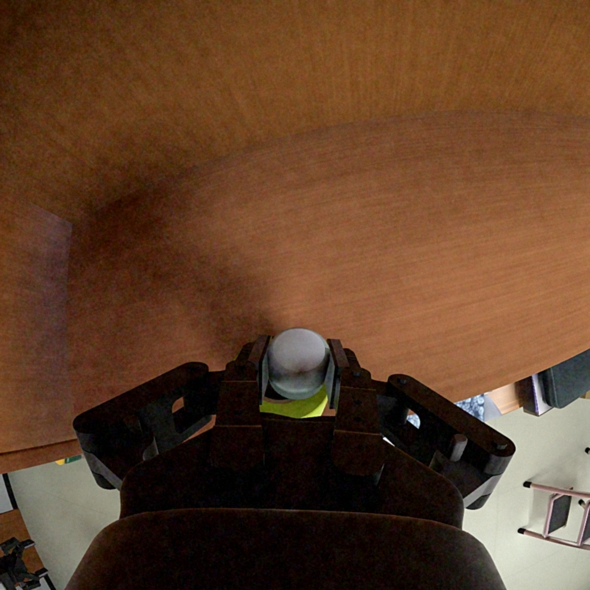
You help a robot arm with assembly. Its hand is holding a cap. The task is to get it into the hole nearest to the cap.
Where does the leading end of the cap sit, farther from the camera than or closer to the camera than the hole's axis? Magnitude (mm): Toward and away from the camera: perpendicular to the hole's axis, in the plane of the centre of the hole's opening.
1 mm closer

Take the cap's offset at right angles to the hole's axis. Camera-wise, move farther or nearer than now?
Farther

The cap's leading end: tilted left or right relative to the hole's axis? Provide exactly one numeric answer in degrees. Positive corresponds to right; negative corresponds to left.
+1
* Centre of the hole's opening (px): (279, 374)
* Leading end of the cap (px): (296, 374)
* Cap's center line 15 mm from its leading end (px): (298, 359)
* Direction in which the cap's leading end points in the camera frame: [-0.04, 0.71, 0.70]
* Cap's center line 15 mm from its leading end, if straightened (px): (298, 358)
